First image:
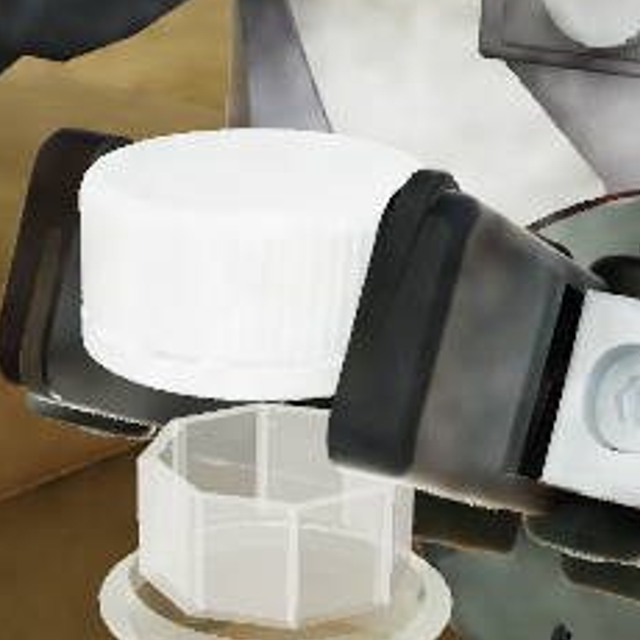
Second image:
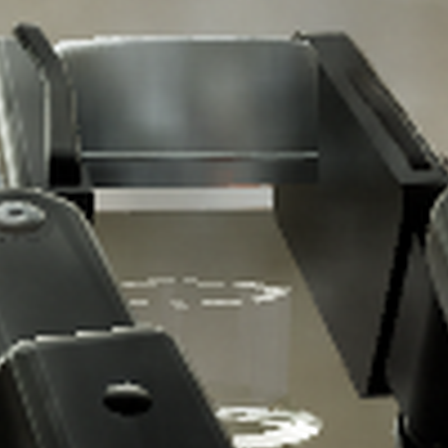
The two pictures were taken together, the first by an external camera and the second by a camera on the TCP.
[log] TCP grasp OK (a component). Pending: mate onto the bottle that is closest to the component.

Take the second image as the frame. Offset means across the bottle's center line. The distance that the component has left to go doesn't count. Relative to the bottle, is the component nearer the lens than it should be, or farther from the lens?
Farther

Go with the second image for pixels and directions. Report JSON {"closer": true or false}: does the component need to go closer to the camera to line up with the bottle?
{"closer": true}
